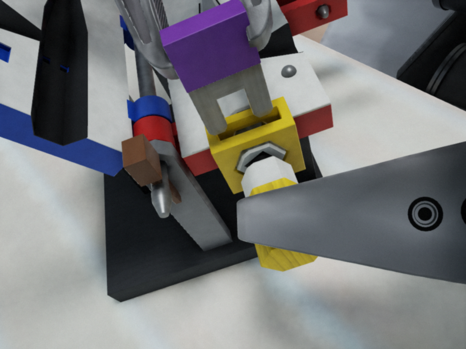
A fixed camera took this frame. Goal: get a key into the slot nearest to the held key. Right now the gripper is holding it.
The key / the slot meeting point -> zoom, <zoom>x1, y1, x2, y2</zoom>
<zoom>130, 0, 340, 210</zoom>
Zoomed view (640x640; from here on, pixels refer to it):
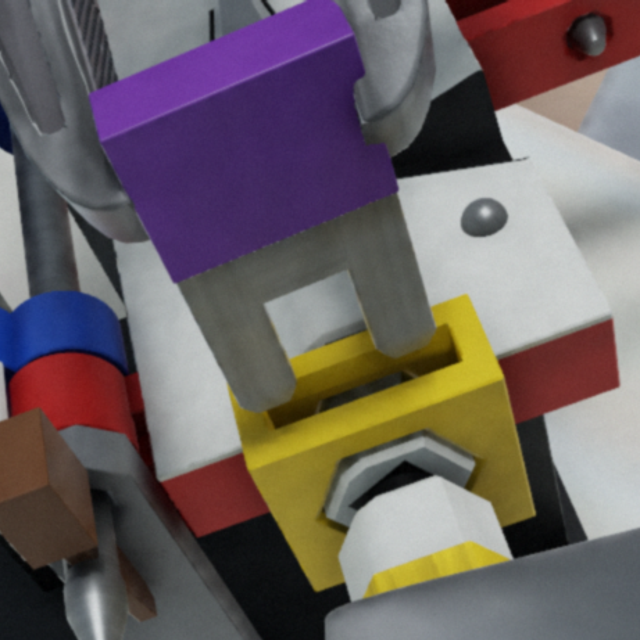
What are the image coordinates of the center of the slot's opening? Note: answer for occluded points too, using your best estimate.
(358, 377)
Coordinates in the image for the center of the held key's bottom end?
(340, 374)
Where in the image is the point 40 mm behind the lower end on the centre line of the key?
(225, 87)
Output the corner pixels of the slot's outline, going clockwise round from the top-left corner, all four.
(258, 393), (448, 323), (463, 360), (267, 431)
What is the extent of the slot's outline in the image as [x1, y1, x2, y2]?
[258, 323, 463, 431]
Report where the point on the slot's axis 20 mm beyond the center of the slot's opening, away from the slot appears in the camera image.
(313, 259)
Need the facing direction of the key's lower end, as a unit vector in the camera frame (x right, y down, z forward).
[0.28, 0.55, 0.79]
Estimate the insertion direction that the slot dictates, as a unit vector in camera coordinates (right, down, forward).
[0.27, 0.53, 0.80]
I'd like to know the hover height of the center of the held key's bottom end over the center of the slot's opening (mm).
5.0 mm
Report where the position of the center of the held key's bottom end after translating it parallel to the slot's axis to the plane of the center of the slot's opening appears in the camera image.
(351, 401)
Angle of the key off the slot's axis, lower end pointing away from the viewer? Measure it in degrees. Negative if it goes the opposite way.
-1.0
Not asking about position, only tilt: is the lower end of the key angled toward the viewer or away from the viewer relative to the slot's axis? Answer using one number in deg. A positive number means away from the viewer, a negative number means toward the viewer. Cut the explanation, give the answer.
-1.0
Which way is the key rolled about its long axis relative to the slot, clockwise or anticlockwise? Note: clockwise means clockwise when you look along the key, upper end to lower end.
Anticlockwise
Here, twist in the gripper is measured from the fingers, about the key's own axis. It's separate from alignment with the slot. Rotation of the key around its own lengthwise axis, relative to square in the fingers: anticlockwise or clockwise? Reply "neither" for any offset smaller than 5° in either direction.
Anticlockwise
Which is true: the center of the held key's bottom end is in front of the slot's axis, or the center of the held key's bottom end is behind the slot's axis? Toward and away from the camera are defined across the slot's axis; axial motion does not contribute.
In front
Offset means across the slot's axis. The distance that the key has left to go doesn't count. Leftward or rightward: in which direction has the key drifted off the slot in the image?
Leftward
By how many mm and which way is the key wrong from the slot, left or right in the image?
1.9 mm left
